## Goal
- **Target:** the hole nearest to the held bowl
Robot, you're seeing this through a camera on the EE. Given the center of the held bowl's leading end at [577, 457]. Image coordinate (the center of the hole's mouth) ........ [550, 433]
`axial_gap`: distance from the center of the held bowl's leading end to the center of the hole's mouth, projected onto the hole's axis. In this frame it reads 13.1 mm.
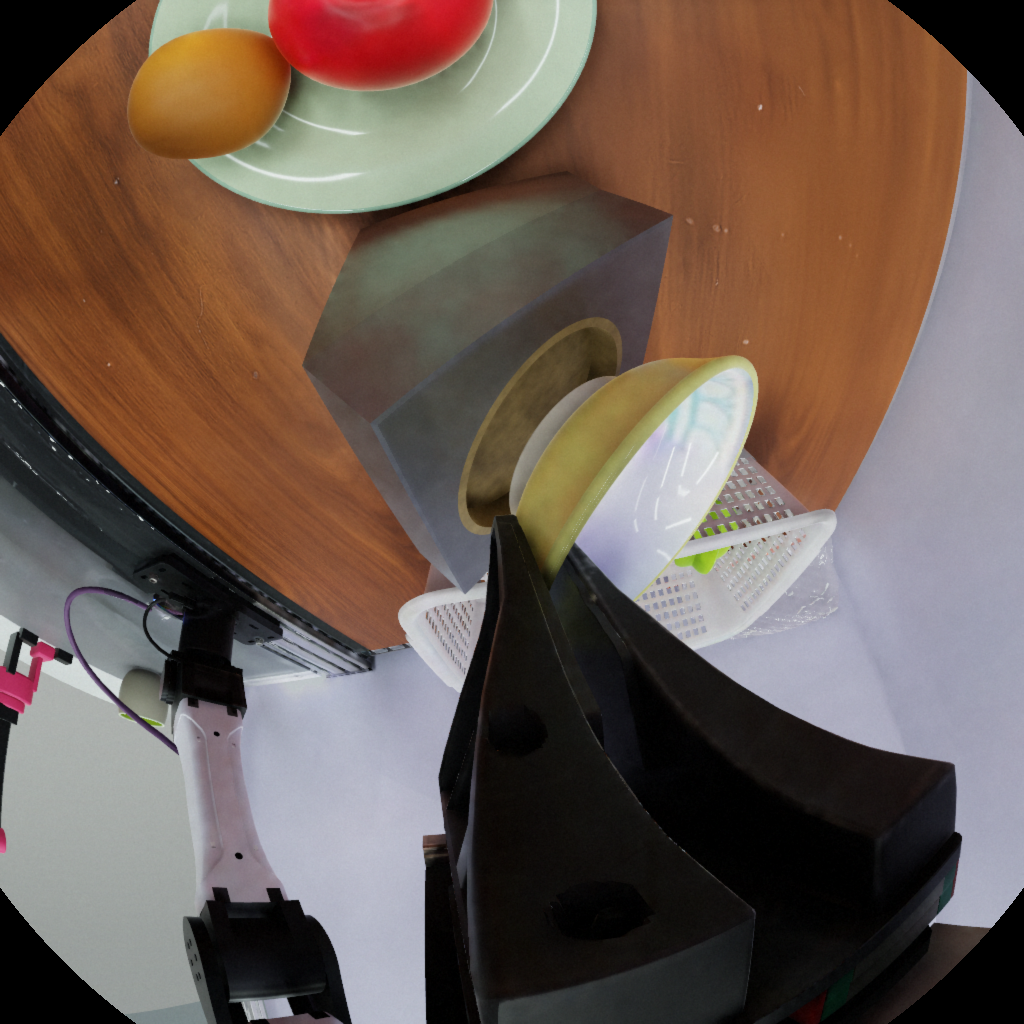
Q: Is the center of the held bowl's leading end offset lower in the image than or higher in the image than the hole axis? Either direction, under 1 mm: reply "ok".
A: lower

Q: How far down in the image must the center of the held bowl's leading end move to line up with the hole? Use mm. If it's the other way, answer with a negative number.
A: -1.8

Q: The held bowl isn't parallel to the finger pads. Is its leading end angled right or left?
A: left

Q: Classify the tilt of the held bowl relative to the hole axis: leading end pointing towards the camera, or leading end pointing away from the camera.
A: away

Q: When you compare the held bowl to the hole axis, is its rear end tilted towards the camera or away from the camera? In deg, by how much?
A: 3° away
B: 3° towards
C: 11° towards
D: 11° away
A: C

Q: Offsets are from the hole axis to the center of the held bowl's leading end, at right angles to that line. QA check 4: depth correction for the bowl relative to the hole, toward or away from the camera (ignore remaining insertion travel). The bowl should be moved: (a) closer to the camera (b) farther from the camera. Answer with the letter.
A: a

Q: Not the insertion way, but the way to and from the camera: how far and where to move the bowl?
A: 3.6 mm closer to the camera
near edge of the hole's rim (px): [502, 400]
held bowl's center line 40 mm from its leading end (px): [660, 518]
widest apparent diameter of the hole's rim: 233 px
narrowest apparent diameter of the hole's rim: 92 px
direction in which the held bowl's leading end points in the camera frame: [-0.64, -0.57, 0.51]
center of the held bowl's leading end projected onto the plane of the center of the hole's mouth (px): [550, 438]
